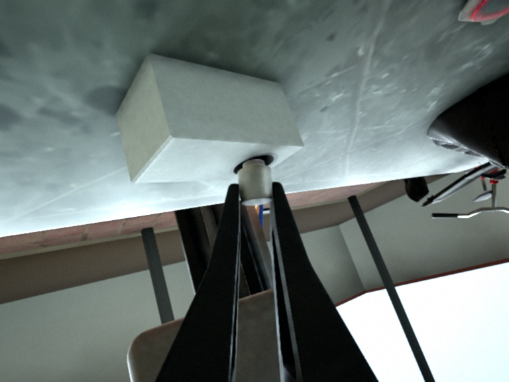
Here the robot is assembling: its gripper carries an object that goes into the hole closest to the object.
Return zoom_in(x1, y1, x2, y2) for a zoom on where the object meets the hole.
zoom_in(200, 110, 300, 210)
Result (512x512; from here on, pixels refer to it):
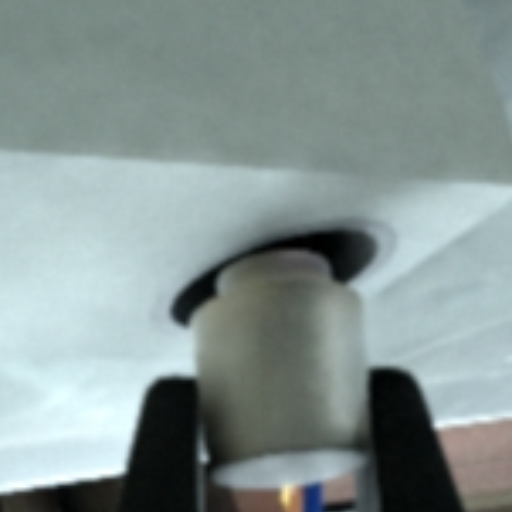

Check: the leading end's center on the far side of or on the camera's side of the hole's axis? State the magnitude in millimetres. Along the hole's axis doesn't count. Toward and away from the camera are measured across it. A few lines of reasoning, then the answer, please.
Leading end at (272, 268), hole at (274, 281)
Gap along the axis ≈ 1.3 mm
Pushed straight in, it lands at (267, 251)
Its miss has a component of 30.6 px towards the camera
Scale that way ≈ 4.74 px/mm
Offset = 30.6 / 4.74 = 6.5 mm
Answer: camera's side, 6.5 mm

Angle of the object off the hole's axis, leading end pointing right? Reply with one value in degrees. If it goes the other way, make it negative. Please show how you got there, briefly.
Leading end at (272, 268)
10 mm back along its center line: (288, 404)
If it were straight, that would be at (316, 398)
The difference has a component of 28.3 px left
At about 14.51 px/mm, that's 28.3 / 14.51 = 2.0 mm
Its back end leans asin(2.0 / 10) = 12° that way, so its leading end points right
Answer: 12
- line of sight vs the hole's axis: 70 degrees
